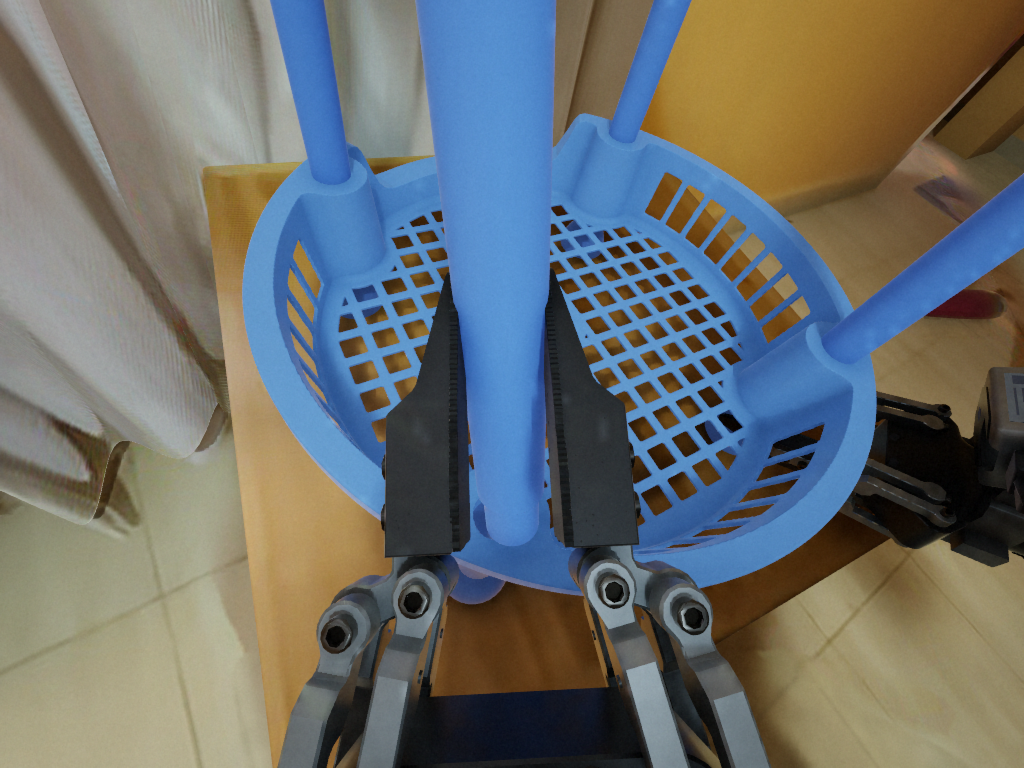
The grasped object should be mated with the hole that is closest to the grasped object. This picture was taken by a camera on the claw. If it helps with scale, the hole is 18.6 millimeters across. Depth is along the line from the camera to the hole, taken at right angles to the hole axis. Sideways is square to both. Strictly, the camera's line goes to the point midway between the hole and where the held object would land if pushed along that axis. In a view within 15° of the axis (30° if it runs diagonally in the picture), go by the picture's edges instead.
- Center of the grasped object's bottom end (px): (512, 524)
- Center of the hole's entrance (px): (498, 514)
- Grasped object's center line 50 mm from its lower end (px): (507, 416)
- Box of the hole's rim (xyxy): [473, 489, 523, 540]
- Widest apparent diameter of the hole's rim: 52 px
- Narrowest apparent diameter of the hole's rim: 50 px
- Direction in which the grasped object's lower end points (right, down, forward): [0.03, 0.79, 0.62]
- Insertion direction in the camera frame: [-0.16, 0.53, 0.83]
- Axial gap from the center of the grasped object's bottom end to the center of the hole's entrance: 8.6 mm
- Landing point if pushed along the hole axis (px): (508, 530)
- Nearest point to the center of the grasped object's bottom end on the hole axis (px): (502, 507)
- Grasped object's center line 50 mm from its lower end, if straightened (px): (545, 472)
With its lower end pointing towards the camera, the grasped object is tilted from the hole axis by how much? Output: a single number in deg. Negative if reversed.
+12
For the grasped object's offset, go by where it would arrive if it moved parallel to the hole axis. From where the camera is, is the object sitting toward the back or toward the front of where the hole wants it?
front
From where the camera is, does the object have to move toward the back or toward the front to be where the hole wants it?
back
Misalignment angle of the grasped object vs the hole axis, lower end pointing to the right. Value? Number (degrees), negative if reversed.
+19
